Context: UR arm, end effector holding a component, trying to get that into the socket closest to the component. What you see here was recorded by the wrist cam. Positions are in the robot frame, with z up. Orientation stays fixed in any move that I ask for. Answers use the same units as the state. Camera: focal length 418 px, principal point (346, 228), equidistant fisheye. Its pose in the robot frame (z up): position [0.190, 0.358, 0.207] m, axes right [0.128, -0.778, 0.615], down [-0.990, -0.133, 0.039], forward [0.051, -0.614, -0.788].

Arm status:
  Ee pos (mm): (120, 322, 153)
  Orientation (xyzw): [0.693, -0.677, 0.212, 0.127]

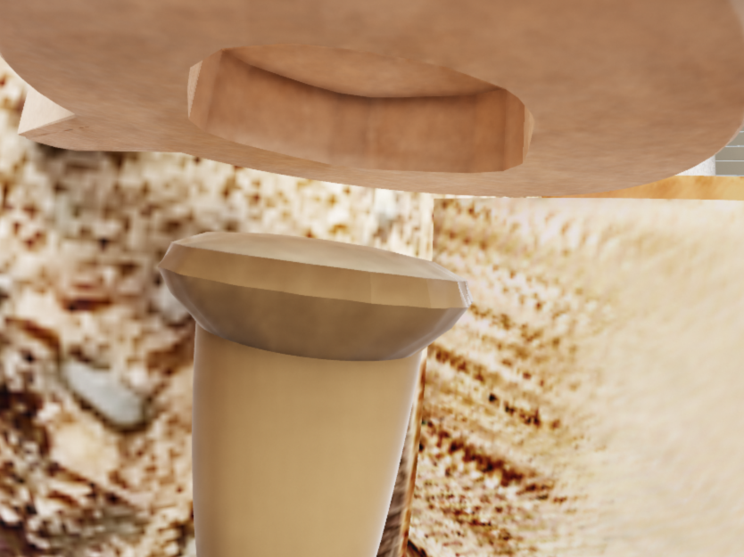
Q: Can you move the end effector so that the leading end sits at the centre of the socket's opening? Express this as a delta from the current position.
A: (17, 0, 5)
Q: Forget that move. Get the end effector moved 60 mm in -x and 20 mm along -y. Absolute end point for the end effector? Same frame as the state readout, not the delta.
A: (60, 302, 153)
